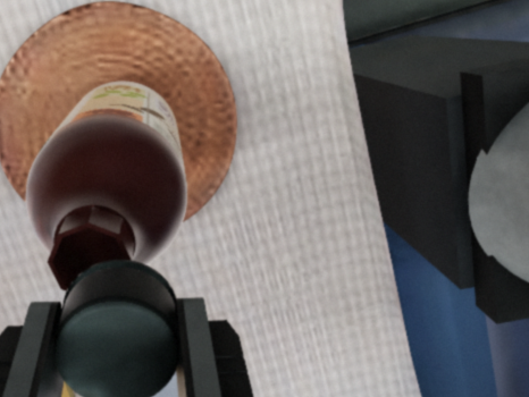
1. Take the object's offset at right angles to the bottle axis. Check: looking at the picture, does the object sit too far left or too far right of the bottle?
Too far right
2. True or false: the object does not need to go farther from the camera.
True
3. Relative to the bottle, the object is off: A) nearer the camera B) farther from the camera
B
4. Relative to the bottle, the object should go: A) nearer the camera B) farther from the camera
A
